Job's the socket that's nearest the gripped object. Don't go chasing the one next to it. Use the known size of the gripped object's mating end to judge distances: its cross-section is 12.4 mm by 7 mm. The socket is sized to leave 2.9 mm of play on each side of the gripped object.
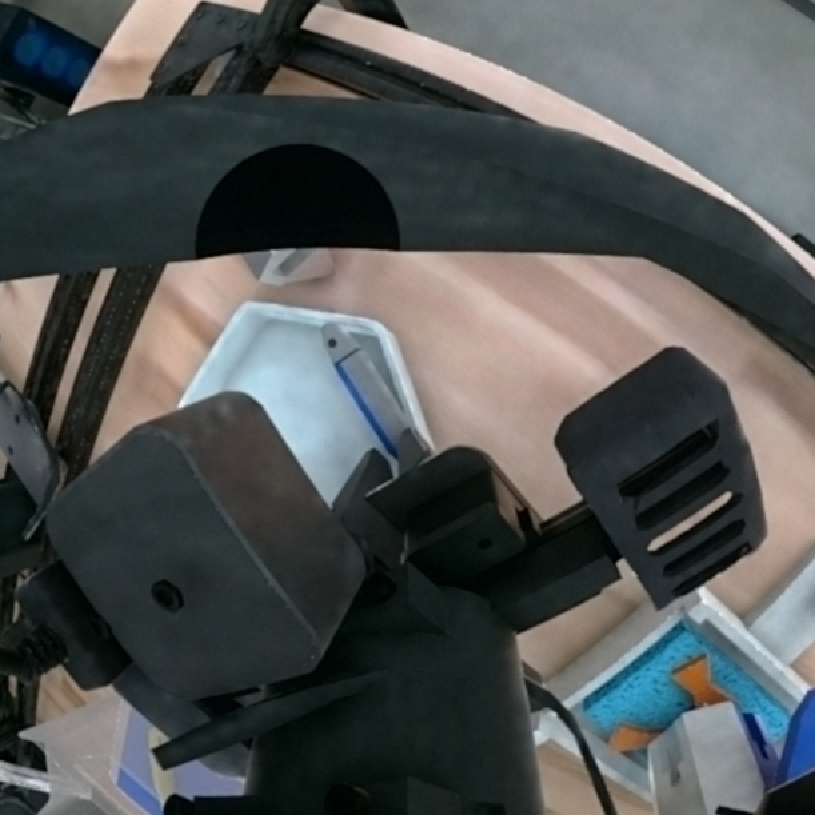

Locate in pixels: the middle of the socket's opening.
(294, 260)
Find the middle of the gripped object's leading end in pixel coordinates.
(326, 324)
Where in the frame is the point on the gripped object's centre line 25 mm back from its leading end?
(361, 378)
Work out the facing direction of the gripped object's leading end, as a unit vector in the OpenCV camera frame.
[-0.54, -0.84, 0.04]
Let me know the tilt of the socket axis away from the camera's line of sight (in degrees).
64.2
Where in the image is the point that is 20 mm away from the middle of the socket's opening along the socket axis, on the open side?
(321, 298)
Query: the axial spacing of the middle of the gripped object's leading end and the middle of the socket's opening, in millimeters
28.1
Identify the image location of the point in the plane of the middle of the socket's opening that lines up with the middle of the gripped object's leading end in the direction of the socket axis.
(289, 270)
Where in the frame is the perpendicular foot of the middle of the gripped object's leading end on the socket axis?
(332, 315)
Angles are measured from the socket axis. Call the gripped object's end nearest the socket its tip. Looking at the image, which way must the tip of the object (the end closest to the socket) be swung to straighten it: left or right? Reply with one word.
left
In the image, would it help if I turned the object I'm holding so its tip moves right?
No
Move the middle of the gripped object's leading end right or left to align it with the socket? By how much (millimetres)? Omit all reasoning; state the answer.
3.8 mm right
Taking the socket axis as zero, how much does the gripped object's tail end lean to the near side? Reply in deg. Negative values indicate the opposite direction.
-6.6
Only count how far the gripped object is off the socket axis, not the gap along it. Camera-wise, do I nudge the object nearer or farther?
nearer
